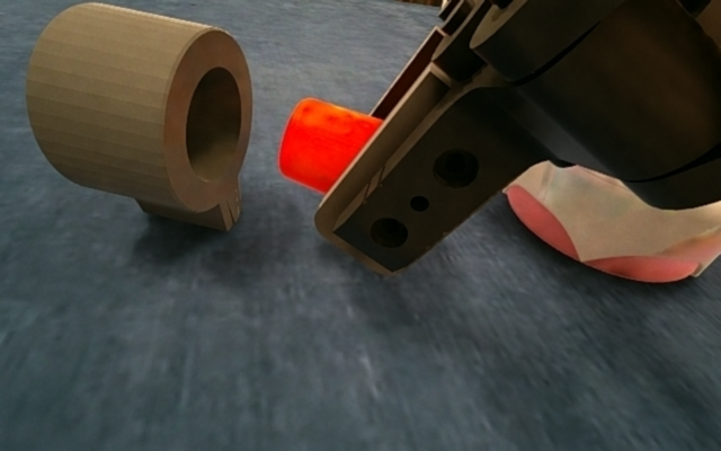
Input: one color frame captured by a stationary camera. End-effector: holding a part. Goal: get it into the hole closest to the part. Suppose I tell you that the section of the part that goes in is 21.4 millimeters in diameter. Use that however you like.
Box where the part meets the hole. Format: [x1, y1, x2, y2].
[120, 0, 430, 310]
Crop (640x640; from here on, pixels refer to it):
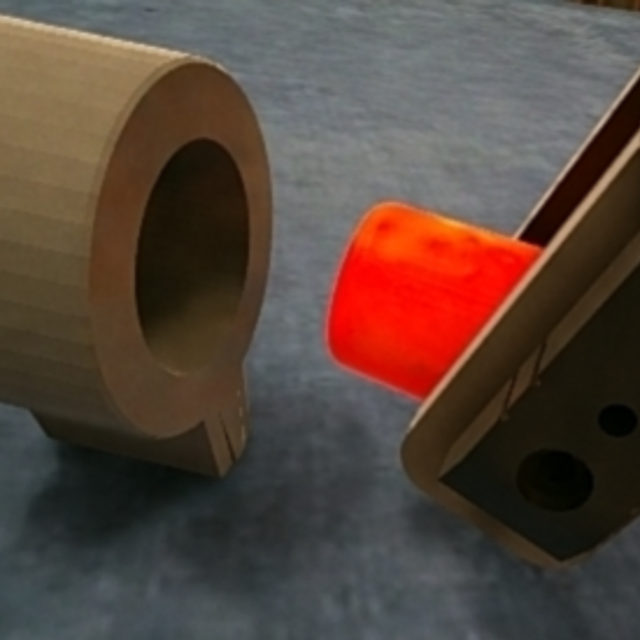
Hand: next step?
Swing the part's tail end 7.7° toward the top of the picture and 3.9° toward the viewer, pivoting on its leading end. Move the part 2 mm toward the bottom of the picture and 3 mm toward the viewer. Then push it straight in.
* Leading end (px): [352, 280]
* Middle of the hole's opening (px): [200, 261]
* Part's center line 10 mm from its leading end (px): [435, 310]
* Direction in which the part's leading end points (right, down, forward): [-0.94, -0.34, -0.04]
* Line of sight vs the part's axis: 78.1°
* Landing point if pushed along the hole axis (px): [212, 249]
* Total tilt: 8.6°
